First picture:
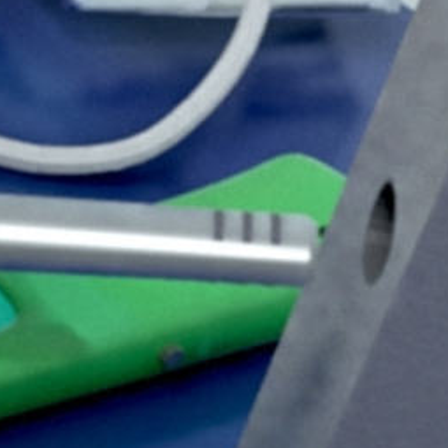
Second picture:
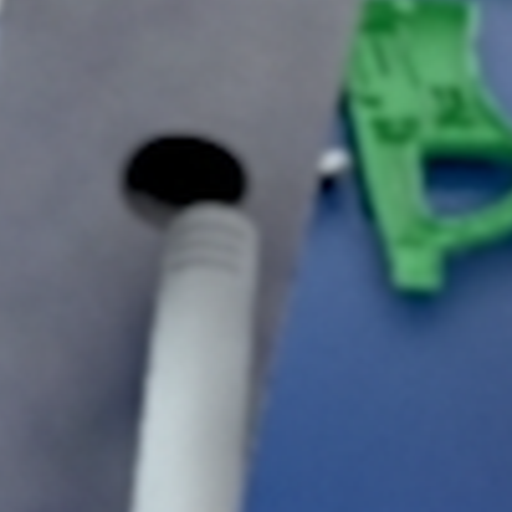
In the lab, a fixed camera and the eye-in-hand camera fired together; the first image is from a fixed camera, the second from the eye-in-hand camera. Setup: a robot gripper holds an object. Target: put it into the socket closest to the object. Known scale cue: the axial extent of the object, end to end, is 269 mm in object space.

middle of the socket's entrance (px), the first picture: (379, 233)
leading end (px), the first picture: (315, 253)
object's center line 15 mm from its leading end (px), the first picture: (154, 246)
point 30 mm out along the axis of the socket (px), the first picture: (67, 170)
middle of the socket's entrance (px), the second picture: (184, 181)
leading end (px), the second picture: (213, 230)
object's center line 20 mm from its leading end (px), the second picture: (207, 368)
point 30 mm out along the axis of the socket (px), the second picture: (163, 337)
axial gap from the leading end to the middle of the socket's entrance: 6.1 mm
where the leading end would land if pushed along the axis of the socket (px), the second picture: (216, 201)
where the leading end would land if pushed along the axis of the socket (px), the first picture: (376, 265)

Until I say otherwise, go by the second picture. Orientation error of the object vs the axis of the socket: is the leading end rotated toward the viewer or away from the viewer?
toward

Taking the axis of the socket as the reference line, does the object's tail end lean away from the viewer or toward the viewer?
away

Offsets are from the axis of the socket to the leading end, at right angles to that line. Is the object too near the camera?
No

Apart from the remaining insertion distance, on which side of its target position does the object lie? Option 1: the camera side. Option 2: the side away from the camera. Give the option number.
2

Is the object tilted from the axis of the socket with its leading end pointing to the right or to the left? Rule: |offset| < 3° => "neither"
neither

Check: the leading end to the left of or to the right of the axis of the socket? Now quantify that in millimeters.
3.1 mm right

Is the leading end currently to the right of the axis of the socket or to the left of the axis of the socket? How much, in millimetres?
3.1 mm right

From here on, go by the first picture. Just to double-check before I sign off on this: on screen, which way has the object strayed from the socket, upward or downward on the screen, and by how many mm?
Downward, 3.1 mm

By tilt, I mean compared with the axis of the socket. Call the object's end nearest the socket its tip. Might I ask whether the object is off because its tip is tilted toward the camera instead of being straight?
Yes

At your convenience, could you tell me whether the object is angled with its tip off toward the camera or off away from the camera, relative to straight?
Toward

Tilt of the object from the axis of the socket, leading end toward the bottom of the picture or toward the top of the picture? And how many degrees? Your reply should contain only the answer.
9° up
